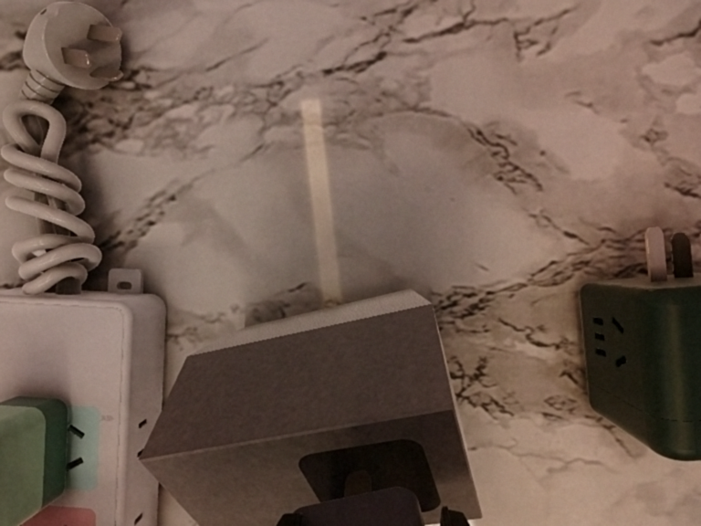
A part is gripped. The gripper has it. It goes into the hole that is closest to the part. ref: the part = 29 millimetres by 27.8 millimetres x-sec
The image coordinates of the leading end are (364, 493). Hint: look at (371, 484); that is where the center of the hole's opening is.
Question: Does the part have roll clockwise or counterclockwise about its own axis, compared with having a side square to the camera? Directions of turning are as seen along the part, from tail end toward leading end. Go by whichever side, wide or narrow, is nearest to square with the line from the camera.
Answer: counterclockwise
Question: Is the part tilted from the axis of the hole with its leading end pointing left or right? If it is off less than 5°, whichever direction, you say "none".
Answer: none
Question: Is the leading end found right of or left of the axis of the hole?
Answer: left
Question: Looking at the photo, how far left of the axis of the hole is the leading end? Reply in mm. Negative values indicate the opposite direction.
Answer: 1.9
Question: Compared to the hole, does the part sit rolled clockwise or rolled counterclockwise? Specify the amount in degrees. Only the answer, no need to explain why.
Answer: 1° clockwise
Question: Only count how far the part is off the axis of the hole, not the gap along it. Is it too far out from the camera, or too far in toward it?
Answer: Too far in toward the camera, 4.2 mm.
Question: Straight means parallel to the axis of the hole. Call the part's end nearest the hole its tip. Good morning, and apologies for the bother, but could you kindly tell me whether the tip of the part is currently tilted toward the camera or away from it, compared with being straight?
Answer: Away
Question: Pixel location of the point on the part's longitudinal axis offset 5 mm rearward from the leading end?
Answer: (364, 509)
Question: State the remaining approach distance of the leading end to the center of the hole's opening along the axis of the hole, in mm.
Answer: 4.9 mm
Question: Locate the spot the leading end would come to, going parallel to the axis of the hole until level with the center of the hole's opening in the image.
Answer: (364, 475)
